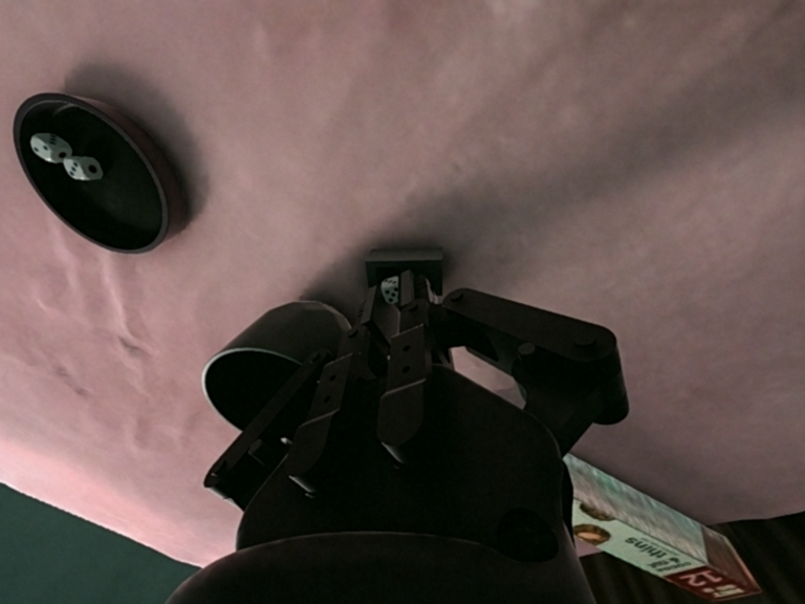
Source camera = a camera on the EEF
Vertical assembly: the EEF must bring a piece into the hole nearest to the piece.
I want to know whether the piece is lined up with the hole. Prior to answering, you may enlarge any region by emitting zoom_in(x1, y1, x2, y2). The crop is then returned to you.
zoom_in(340, 230, 450, 340)
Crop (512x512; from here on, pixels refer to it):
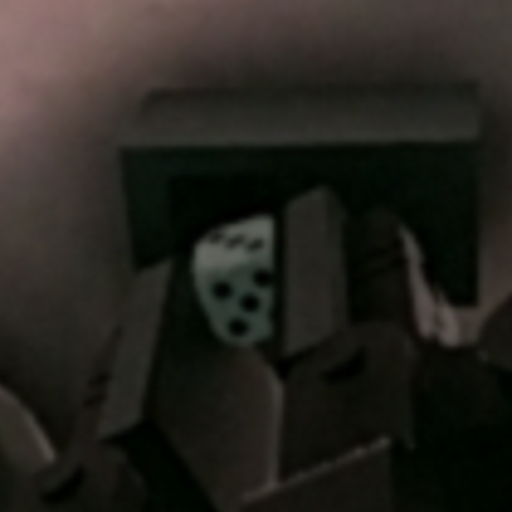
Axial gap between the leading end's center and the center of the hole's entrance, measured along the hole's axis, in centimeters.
0.39 cm
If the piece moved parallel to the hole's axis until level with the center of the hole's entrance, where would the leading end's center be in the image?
[257, 243]
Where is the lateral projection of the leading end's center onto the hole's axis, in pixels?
[221, 240]
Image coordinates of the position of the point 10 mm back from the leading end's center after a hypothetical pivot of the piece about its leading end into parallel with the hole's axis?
[240, 298]
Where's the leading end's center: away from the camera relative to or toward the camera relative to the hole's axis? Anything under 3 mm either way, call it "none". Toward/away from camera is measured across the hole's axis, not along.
none
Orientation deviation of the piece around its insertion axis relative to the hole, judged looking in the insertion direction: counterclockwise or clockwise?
counterclockwise
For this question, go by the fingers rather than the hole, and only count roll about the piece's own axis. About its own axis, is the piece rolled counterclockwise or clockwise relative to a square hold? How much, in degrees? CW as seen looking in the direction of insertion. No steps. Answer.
8 degrees clockwise
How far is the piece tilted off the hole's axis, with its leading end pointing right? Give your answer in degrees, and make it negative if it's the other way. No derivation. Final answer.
-6
